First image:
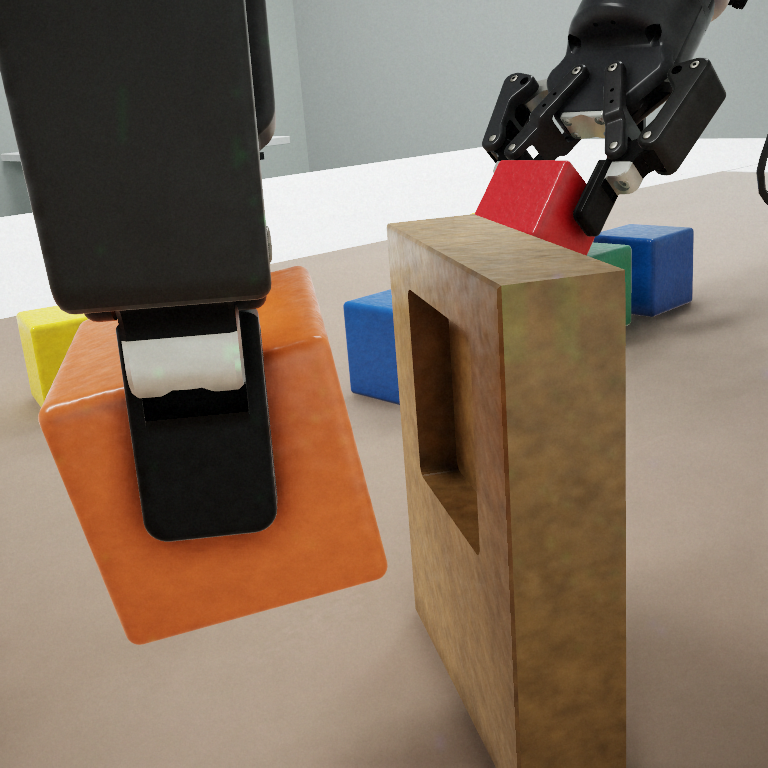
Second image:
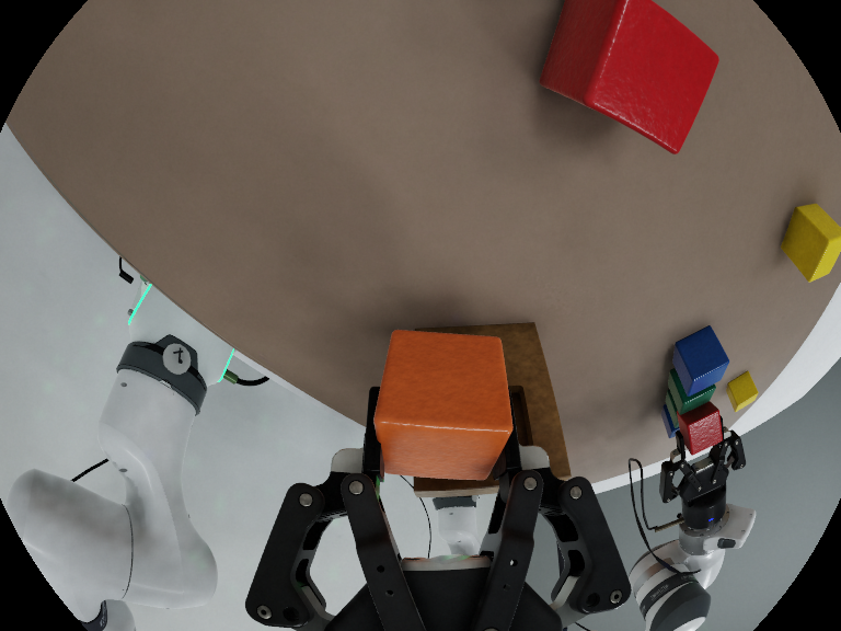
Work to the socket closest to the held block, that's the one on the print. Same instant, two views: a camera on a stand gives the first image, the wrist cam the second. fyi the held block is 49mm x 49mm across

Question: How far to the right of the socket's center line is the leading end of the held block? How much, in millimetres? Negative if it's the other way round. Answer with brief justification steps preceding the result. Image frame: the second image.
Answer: Leading end at [437, 435], socket at [489, 424]
Gap along the axis ≈ 27.1 mm
Pushed straight in, it lands at [438, 450]
Its miss has a component of 45.7 px left
Scale that way ≈ 1.69 px/mm
Offset = 45.7 / 1.69 = 27.0 mm
So: -27.0
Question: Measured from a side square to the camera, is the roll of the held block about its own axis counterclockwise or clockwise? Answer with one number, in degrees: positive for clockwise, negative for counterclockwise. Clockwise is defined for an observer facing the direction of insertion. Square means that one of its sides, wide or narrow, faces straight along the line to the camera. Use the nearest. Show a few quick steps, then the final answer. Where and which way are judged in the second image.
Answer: Across its leading end, its midline runs from [389, 431] to [485, 437]
Square to the camera, that would run from [390, 427] to [485, 440]
So it's rolled about 4° counterclockwise
So: -4
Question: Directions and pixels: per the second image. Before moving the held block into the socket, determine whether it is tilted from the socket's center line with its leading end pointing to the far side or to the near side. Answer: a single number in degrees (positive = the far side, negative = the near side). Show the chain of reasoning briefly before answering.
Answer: Leading end at [437, 435]
30 mm back along its center line: [442, 401]
If it were straight, that would be at [435, 411]
The difference has a component of 11.0 px to the far side
At about 2.12 px/mm, that's 11.0 / 2.12 = 5.2 mm
Its back end leans asin(5.2 / 30) = 10° that way, so its leading end points to the near side
So: -10
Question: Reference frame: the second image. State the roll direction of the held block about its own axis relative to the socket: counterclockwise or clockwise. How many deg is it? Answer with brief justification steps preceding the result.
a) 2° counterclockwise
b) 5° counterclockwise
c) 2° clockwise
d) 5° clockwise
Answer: Across its leading end, its midline runs from [389, 431] to [485, 437]
Matched to the socket, that would run from [389, 434] to [484, 434]
So it's rolled about 5° clockwise
So: d
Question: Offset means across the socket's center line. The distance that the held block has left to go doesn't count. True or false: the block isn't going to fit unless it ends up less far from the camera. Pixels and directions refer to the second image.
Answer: False
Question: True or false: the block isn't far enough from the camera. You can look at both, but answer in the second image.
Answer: True
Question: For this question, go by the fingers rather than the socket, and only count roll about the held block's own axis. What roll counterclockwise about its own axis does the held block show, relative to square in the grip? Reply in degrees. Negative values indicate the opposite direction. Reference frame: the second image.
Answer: -5
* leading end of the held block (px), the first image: [346, 409]
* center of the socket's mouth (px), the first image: [441, 413]
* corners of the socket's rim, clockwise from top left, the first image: [407, 287], [468, 333], [480, 559], [420, 474]
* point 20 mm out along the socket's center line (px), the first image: [358, 426]
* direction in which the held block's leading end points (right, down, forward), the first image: [0.97, -0.26, 0.05]
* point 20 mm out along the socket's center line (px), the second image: [493, 410]
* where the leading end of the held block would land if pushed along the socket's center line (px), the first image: [479, 390]
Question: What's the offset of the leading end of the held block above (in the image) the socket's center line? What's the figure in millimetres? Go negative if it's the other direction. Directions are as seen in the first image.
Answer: 3.8
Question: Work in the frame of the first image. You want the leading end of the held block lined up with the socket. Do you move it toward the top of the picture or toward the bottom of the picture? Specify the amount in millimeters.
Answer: down, 3.8 mm
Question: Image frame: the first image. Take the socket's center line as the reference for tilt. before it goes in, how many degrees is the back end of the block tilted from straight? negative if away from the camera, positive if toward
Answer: -8°
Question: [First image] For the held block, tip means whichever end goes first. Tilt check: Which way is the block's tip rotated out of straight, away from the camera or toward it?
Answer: The tip is rotated 8° toward the camera.
